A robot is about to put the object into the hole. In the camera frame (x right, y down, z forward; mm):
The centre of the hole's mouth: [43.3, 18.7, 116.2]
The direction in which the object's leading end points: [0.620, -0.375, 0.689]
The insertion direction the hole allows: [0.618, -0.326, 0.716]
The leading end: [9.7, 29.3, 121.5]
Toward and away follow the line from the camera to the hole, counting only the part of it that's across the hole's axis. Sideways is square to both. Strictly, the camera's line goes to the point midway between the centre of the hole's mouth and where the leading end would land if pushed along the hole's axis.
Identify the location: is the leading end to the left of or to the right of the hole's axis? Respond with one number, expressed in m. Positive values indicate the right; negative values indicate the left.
-0.017

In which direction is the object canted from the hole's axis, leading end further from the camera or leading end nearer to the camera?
nearer

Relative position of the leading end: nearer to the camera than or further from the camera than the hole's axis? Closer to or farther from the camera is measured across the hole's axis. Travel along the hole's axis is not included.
further
